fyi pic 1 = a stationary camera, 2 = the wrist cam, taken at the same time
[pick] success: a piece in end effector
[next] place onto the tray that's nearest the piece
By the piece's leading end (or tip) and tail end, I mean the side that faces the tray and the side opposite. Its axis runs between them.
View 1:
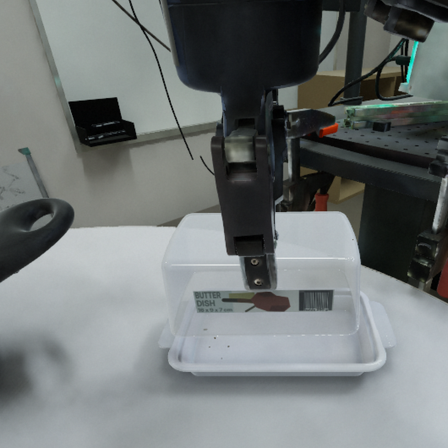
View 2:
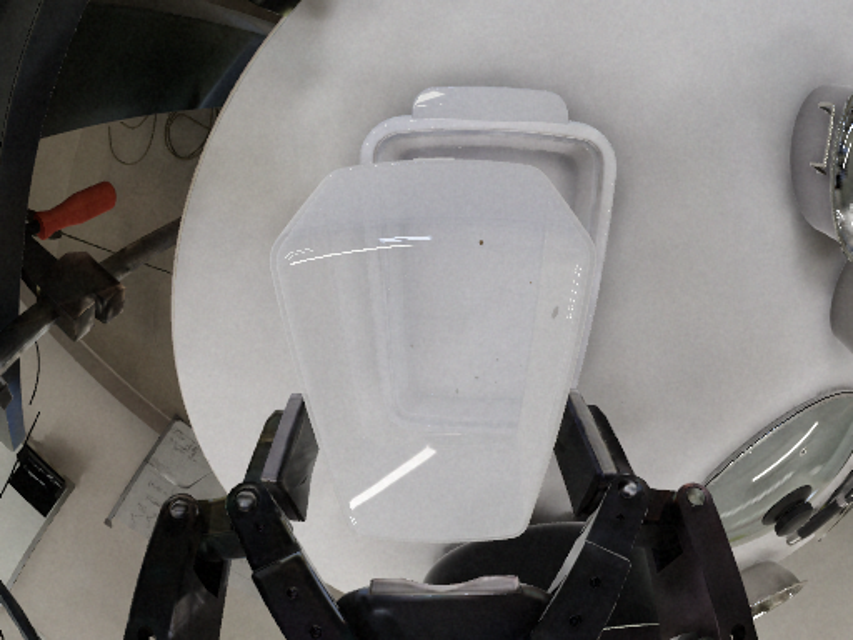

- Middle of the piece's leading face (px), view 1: (266, 299)
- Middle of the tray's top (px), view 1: (278, 321)
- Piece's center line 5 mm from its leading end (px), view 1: (266, 295)
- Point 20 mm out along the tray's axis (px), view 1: (277, 301)
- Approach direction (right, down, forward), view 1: [0.00, 0.83, 0.56]
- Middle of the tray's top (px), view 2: (484, 308)
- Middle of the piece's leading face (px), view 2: (437, 335)
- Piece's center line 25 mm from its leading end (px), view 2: (436, 371)
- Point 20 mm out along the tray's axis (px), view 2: (486, 332)
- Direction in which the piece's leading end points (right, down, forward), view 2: [0.03, -0.52, 0.86]
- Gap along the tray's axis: 8 mm
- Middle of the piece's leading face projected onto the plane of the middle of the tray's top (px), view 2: (438, 326)
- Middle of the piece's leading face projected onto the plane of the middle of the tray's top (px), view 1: (266, 306)
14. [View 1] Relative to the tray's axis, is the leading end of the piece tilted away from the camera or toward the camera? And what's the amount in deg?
4 degrees away
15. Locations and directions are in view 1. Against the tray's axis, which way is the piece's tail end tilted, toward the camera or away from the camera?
Toward
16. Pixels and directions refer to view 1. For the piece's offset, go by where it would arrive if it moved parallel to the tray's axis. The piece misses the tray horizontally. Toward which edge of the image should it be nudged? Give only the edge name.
right
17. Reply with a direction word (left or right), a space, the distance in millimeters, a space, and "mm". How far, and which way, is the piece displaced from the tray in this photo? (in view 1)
left 9 mm
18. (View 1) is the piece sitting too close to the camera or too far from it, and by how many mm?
too far from the camera, 21 mm
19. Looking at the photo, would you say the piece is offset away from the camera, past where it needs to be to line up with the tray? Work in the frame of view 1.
Yes
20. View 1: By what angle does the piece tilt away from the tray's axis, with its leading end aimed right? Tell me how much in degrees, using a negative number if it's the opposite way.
+1
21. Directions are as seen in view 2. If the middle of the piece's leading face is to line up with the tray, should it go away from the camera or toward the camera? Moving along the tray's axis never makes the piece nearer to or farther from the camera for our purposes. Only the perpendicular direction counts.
Toward
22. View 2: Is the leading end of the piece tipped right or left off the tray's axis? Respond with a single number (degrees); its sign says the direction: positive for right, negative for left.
-4
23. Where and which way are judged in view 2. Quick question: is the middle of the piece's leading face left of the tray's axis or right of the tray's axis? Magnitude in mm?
20 mm left
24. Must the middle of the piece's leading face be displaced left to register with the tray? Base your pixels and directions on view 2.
No
